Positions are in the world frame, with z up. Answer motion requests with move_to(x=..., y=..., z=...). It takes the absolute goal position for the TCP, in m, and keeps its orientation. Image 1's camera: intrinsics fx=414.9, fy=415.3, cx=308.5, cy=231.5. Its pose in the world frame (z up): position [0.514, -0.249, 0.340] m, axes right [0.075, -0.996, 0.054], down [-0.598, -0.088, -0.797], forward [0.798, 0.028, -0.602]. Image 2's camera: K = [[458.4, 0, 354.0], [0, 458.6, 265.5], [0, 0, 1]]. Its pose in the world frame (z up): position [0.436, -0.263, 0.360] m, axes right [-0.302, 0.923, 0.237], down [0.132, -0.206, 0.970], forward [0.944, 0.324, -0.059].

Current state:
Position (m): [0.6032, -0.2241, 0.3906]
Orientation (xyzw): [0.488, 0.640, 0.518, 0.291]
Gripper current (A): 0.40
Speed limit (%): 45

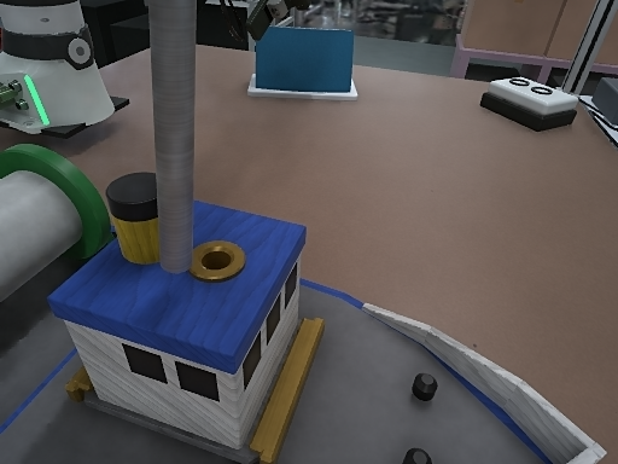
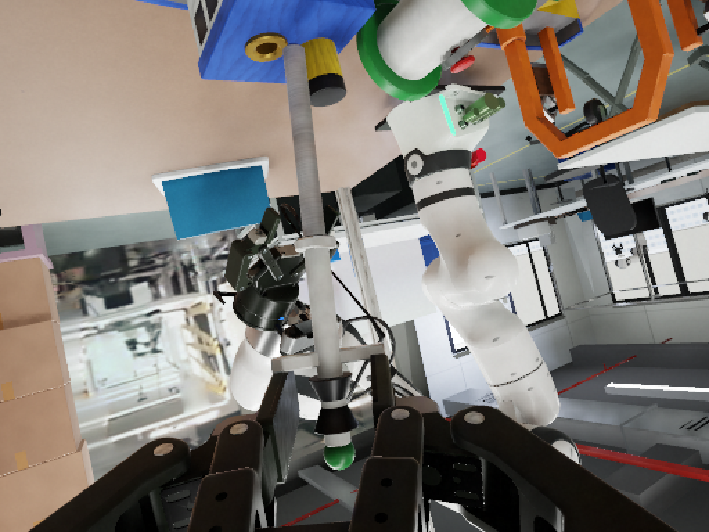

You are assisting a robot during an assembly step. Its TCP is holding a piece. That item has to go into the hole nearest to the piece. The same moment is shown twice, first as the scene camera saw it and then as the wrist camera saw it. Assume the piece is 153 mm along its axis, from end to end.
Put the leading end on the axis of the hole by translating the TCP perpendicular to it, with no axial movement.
move_to(x=0.6152, y=-0.2309, z=0.3906)
